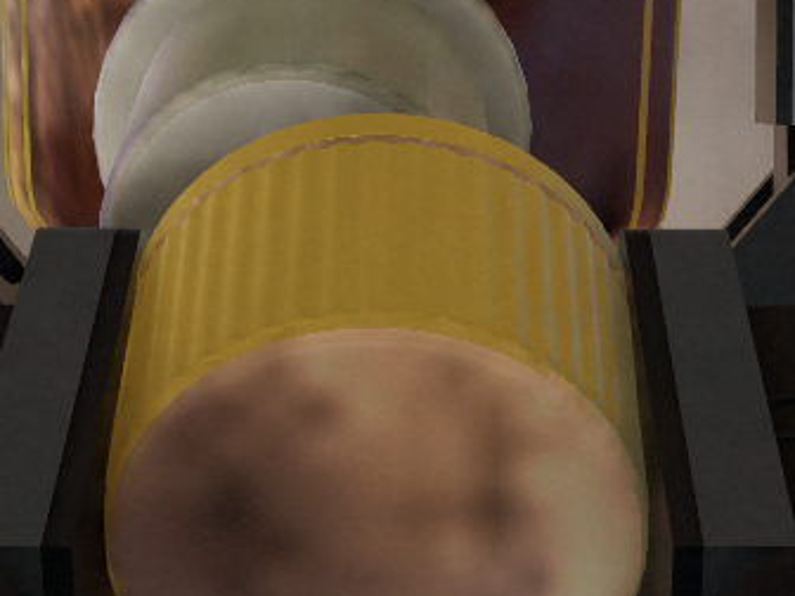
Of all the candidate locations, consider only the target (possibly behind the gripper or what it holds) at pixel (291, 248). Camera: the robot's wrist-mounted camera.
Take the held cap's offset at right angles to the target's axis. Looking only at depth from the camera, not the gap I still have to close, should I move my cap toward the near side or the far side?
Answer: Toward the near side.
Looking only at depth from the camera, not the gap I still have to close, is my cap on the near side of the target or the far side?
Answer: It's on the far side.
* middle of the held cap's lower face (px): [381, 327]
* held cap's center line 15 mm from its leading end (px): [377, 473]
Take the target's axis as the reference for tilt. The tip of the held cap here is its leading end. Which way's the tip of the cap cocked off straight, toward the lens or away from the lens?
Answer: Toward
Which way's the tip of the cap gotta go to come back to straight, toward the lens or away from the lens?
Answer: Away
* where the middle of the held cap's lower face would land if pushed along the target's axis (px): [384, 293]
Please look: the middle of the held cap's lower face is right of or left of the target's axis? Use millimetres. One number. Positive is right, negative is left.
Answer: 6.4
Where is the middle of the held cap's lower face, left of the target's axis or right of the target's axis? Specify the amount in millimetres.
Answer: 6.4 mm right
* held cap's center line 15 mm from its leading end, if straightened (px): [371, 435]
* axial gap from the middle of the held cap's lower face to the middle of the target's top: 5.3 mm
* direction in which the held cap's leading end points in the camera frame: [0.00, -0.47, 0.88]
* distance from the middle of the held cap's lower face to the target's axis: 6.8 mm
